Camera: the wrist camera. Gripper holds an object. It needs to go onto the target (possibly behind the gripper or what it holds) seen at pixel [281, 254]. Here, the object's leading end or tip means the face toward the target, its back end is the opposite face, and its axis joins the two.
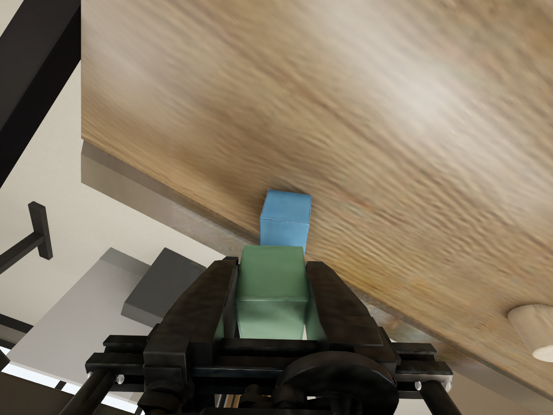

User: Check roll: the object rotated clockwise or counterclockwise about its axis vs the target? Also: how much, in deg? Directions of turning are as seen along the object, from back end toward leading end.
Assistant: Counterclockwise, 2 degrees
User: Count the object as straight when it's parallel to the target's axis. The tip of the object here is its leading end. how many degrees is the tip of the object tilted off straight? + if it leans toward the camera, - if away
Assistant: -4°
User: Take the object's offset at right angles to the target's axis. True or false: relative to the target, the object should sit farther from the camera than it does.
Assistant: True
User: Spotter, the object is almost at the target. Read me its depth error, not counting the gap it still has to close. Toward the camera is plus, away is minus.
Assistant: +2.2 mm
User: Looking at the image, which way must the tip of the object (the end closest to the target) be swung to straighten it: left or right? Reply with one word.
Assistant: right
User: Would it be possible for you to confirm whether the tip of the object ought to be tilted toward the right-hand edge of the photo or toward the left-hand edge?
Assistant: It ought to be tilted toward the right-hand edge.
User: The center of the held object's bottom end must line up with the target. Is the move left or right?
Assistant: Right
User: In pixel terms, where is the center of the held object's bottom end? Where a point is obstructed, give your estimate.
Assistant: [272, 283]
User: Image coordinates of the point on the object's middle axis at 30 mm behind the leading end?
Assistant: [271, 337]
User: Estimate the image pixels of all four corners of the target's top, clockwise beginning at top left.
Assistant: [259, 217], [310, 224], [299, 284], [259, 277]
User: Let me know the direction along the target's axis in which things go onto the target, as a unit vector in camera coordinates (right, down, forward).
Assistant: [0.17, -0.61, 0.77]
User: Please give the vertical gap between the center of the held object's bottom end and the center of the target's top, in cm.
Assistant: 2.33 cm
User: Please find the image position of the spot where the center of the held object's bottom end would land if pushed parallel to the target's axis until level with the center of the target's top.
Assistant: [279, 252]
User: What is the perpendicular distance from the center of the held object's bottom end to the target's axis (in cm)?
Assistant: 0.29 cm
